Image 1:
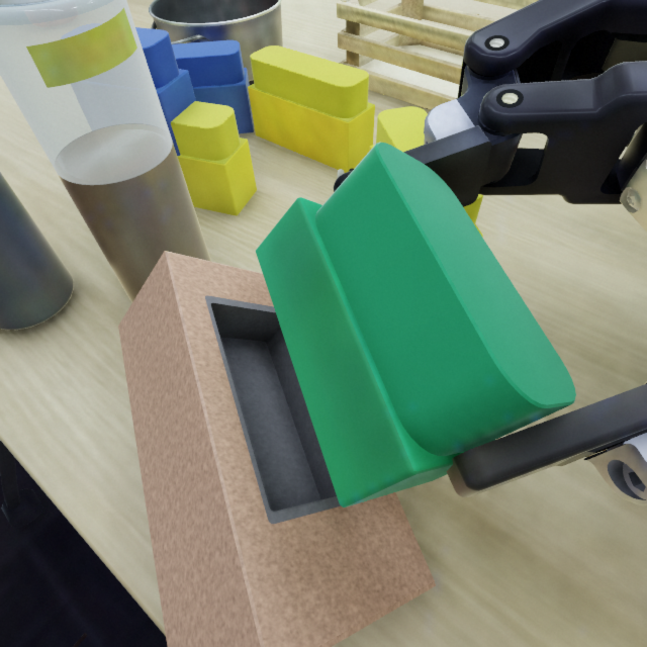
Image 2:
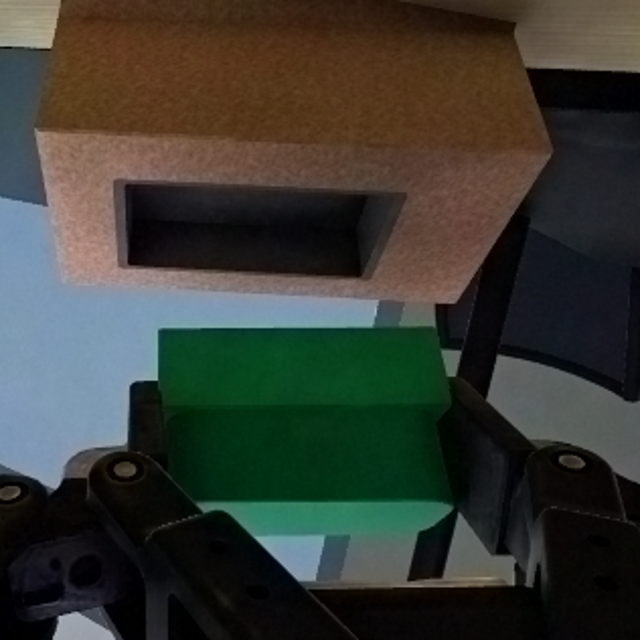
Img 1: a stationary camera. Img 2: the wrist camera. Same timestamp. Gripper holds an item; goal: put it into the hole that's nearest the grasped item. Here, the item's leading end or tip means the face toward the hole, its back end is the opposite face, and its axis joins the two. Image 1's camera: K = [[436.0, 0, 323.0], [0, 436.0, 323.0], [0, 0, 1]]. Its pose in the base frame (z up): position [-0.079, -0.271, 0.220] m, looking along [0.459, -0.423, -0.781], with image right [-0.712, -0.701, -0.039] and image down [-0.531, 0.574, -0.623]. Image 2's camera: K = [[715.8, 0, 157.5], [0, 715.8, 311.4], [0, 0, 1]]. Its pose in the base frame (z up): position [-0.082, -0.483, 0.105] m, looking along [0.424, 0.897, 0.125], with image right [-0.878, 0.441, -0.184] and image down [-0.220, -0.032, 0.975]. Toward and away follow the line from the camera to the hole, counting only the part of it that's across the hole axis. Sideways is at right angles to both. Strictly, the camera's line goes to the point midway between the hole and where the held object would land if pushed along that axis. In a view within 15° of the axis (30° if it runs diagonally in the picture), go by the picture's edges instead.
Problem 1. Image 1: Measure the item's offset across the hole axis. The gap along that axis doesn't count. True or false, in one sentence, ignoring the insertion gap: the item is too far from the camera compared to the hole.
False, it is not too far from the camera.

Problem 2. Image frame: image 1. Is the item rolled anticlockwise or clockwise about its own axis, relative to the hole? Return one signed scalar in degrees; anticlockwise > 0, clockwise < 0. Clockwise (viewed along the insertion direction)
+1

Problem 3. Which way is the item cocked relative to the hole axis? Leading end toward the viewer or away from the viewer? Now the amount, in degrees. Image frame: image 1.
away, 4 degrees

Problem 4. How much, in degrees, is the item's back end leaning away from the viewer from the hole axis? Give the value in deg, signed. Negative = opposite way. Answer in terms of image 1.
-4

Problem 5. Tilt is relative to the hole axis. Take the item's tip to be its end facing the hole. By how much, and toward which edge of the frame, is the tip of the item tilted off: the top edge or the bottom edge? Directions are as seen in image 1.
2° toward the top edge

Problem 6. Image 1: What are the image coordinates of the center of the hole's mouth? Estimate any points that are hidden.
(282, 393)

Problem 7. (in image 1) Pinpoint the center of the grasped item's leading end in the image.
(341, 360)

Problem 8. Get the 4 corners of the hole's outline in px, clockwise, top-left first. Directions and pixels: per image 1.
(210, 302), (290, 315), (360, 490), (270, 512)

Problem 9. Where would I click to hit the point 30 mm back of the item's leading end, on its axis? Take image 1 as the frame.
(436, 287)

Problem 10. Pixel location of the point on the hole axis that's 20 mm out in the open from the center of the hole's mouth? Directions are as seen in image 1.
(323, 357)

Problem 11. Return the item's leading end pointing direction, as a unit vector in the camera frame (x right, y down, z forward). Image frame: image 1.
[-0.60, 0.54, 0.58]

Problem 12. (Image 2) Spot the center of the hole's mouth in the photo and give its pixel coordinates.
(251, 233)

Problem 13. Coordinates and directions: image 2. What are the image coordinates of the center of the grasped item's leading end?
(287, 359)

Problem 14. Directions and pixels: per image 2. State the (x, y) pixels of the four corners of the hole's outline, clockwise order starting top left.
(124, 183), (396, 196), (361, 277), (127, 265)

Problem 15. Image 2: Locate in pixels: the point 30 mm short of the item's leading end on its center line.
(300, 479)

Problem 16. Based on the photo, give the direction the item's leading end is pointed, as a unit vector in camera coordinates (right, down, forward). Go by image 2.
[-0.01, -0.86, 0.51]

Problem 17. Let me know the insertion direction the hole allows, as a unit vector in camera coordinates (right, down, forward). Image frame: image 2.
[0.06, -0.84, 0.54]

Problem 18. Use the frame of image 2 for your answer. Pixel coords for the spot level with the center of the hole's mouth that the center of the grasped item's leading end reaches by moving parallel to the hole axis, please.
(282, 255)

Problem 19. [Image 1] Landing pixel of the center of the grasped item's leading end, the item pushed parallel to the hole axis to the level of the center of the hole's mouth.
(269, 422)
